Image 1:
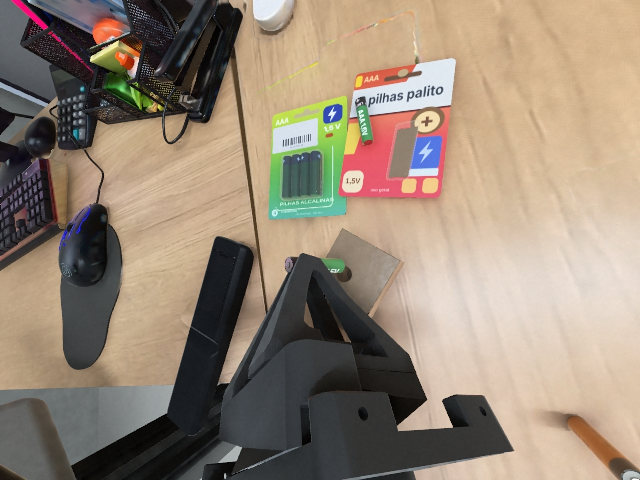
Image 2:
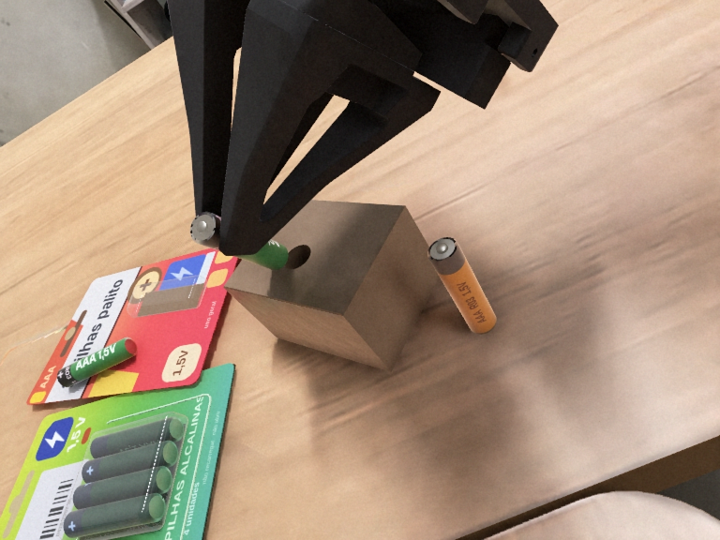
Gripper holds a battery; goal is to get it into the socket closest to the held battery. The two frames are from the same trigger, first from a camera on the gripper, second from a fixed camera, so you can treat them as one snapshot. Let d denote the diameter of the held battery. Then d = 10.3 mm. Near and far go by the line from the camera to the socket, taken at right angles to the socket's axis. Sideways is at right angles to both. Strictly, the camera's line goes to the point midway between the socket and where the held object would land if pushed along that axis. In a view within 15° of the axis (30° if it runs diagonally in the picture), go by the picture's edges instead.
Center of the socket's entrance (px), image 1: (344, 274)
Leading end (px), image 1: (340, 265)
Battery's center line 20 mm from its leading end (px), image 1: (318, 265)
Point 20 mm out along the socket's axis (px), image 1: (334, 274)
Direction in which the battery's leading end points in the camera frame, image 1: [0.78, 0.09, 0.62]
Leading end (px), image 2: (277, 257)
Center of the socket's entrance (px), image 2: (297, 256)
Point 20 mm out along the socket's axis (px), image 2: (268, 222)
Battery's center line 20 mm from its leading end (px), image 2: (246, 244)
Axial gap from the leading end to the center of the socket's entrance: 4.7 mm
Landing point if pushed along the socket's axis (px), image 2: (283, 264)
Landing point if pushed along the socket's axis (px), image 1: (342, 266)
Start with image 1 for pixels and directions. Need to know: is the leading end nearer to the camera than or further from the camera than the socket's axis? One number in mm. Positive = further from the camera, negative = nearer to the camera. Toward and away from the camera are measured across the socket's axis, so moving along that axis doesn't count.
1.6
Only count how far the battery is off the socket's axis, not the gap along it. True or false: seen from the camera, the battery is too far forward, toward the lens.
False
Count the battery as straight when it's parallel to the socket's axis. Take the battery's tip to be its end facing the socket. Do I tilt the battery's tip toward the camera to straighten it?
No.
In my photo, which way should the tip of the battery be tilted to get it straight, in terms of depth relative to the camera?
Away from the camera
